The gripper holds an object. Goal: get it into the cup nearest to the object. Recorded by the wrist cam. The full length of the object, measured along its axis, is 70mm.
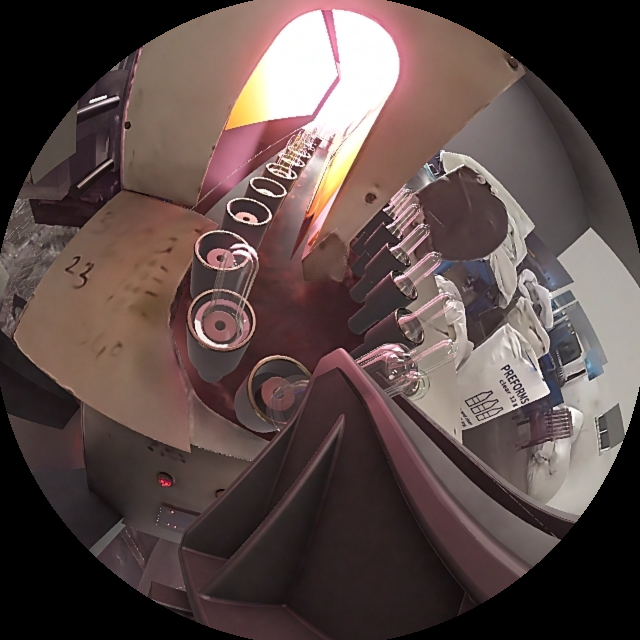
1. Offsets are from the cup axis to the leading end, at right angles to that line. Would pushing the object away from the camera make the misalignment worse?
No
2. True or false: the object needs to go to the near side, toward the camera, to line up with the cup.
False
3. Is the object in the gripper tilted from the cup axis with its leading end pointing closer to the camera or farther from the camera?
Closer
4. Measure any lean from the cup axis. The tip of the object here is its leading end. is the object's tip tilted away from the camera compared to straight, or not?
no
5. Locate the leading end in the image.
(289, 414)
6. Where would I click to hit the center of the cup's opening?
(284, 389)
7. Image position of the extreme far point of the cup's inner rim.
(309, 377)
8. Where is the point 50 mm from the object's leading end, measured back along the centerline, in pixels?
(367, 381)
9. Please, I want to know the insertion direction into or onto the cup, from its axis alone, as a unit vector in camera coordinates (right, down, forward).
[-0.48, 0.49, 0.73]
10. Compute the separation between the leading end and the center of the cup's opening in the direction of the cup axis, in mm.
4.2 mm
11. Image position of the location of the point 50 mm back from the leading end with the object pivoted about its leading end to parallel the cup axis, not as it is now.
(351, 388)
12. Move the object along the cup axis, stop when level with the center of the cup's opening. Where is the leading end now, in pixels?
(286, 415)
